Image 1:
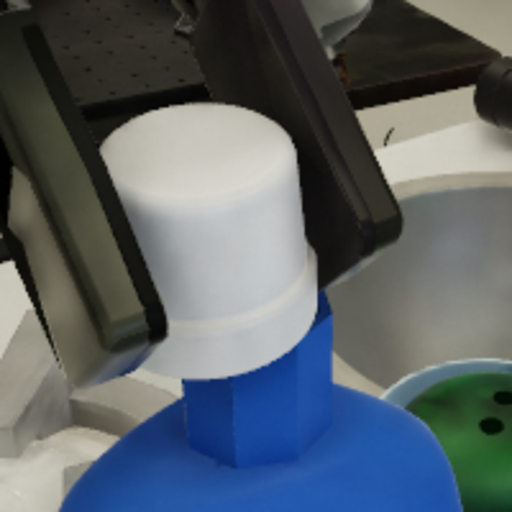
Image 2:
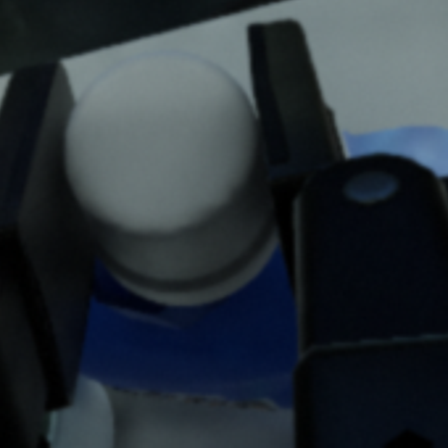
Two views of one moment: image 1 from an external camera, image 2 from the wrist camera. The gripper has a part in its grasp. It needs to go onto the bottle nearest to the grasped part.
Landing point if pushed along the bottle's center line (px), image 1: (213, 329)
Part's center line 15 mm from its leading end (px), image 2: (169, 161)
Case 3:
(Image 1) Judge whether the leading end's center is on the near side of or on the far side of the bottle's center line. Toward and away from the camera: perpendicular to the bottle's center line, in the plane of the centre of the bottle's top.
Near side
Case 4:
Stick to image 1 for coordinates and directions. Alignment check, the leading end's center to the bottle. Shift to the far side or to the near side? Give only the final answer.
Far side
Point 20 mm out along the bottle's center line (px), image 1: (247, 165)
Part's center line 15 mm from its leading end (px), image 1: (202, 207)
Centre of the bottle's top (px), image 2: (143, 234)
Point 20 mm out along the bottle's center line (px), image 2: (103, 201)
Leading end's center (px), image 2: (186, 202)
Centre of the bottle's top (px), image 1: (253, 304)
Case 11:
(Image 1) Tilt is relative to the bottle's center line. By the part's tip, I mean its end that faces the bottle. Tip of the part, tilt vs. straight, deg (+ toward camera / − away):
-6°
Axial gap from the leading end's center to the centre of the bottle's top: 3 mm
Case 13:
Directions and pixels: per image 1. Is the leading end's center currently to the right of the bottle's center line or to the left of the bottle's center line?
Left
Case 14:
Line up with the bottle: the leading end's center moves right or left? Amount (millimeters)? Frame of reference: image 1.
Right, 5 mm
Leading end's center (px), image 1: (212, 307)
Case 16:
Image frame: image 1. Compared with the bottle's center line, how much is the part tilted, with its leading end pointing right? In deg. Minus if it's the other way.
1
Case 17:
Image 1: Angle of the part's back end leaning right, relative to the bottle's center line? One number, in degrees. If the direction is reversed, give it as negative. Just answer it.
-1
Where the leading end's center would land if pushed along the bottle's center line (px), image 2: (191, 208)
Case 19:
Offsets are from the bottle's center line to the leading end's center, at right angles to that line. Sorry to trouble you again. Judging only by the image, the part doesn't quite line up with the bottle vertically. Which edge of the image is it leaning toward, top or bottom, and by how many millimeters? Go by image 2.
Top, 3 mm
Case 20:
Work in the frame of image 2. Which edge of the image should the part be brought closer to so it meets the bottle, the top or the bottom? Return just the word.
bottom
